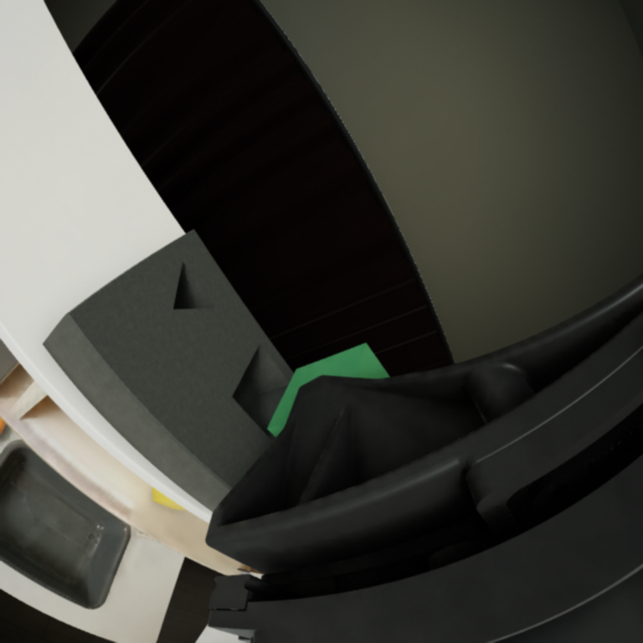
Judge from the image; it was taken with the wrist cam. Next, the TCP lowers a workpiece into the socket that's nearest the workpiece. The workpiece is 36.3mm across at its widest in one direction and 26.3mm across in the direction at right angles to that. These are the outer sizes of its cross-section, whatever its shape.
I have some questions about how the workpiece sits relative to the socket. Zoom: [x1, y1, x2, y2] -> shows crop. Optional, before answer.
[120, 260, 380, 520]
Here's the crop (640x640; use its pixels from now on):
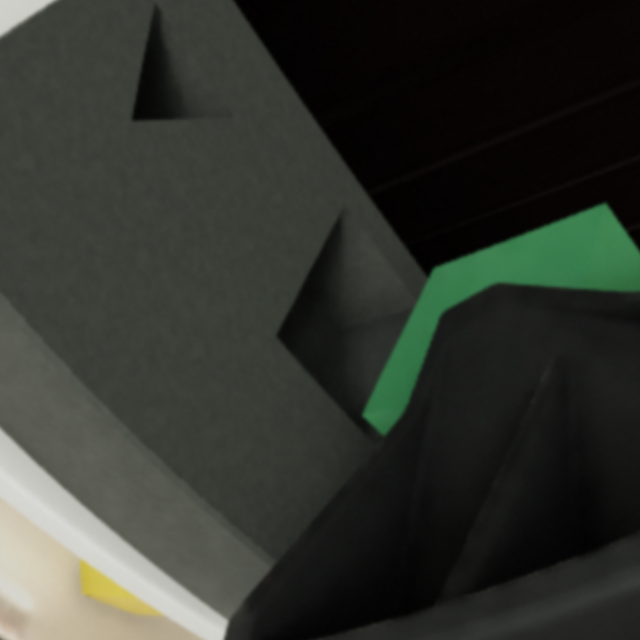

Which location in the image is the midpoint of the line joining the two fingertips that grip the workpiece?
[520, 350]

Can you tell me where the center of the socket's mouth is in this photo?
[357, 318]

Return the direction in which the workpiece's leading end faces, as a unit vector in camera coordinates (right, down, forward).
[-0.78, 0.36, 0.52]

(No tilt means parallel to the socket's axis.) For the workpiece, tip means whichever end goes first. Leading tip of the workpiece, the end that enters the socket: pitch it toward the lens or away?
Toward the lens

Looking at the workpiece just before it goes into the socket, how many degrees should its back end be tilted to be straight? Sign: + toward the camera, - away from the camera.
-10°

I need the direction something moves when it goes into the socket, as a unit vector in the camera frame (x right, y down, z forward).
[-0.86, 0.35, 0.37]

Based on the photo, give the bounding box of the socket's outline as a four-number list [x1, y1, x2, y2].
[276, 204, 419, 442]

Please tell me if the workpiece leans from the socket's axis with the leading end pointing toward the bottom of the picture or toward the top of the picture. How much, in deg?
0°

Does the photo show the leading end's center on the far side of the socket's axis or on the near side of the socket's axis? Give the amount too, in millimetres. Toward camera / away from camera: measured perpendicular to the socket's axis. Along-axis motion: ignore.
2.8 mm to the near side

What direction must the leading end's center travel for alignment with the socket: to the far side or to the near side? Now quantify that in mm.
2.8 mm to the far side

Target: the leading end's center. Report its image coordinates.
[444, 382]

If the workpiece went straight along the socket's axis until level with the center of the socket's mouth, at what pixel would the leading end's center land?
[372, 400]

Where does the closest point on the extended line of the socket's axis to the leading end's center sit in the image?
[427, 296]

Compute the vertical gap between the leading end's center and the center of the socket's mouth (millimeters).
17.0

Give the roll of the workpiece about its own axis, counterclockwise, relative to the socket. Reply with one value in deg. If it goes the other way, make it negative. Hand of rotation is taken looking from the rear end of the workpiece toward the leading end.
-1

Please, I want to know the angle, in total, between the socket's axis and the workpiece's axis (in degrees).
10
